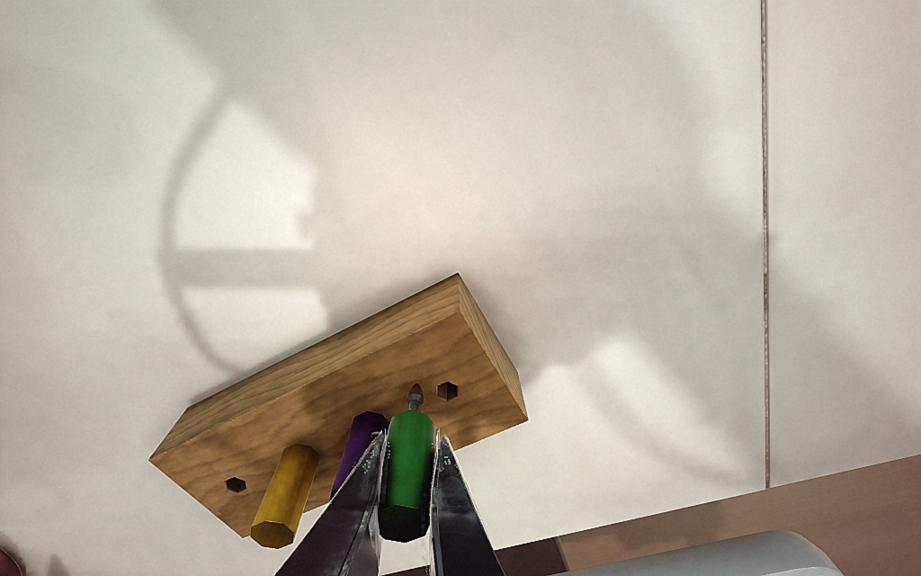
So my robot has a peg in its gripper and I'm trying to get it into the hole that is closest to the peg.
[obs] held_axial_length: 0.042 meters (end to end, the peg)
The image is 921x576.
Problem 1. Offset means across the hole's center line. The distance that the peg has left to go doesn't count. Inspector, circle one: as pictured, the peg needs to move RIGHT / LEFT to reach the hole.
Right
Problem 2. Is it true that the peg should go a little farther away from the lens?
Yes
